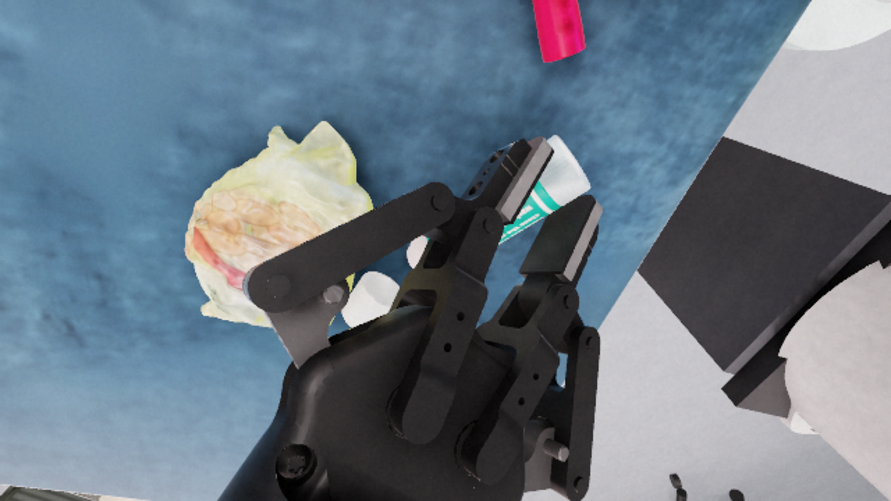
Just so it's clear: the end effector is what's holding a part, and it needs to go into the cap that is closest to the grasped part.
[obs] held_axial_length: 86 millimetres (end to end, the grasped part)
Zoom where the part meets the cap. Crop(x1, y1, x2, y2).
crop(320, 210, 460, 350)
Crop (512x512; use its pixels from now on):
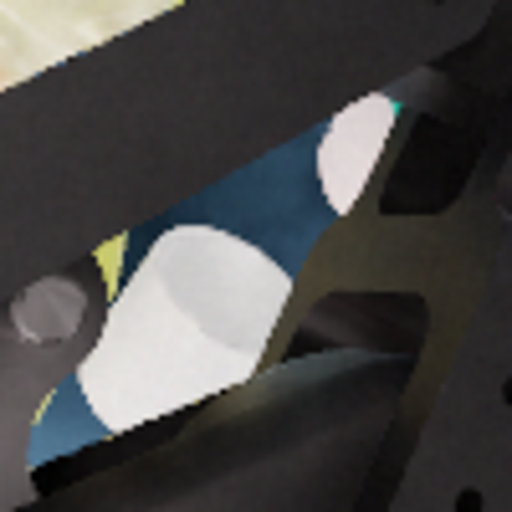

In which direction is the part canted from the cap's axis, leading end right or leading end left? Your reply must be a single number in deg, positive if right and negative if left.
-15

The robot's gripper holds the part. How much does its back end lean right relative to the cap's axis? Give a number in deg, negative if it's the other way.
15

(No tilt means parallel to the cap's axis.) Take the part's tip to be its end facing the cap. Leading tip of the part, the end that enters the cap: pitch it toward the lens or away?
Toward the lens

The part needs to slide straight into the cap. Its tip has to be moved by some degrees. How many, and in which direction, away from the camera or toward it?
7 degrees, toward the camera.

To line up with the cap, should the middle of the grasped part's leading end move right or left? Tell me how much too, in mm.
6.2 mm left

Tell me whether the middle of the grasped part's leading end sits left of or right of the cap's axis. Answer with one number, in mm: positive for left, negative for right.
-6.2
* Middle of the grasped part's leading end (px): (367, 190)
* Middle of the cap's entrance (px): (234, 289)
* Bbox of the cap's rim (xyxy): [165, 233, 299, 348]
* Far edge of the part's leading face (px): (391, 162)
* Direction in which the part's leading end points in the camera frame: [-0.74, 0.48, 0.47]
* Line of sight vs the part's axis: 58°
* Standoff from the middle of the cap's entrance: 28.2 mm
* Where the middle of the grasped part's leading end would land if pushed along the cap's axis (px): (259, 326)
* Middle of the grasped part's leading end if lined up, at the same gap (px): (339, 153)
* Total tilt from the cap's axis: 17°
